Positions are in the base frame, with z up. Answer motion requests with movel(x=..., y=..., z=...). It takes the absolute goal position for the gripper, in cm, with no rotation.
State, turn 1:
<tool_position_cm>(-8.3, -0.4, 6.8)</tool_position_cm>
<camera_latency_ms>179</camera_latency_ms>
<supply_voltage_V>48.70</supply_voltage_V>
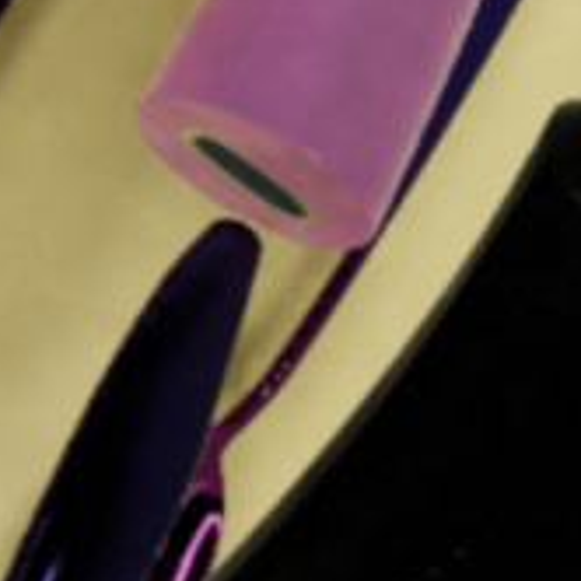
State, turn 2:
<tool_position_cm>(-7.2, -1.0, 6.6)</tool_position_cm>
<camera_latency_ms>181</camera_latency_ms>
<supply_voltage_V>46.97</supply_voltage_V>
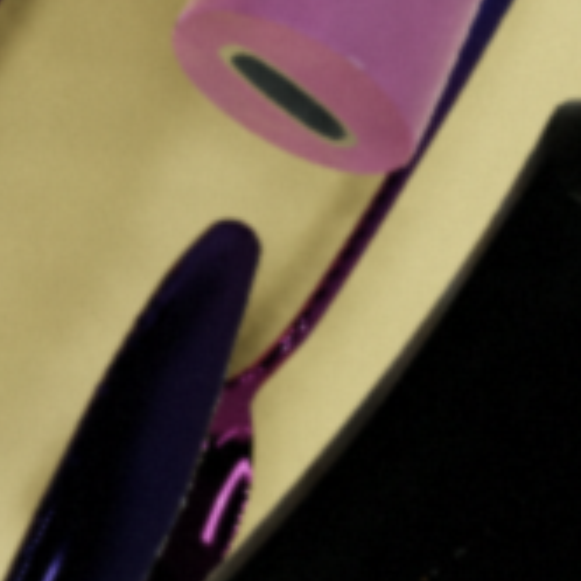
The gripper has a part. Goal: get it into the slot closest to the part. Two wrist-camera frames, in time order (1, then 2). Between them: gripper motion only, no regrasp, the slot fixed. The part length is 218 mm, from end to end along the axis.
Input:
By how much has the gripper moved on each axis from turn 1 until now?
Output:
(1.1, -0.6, -0.2)
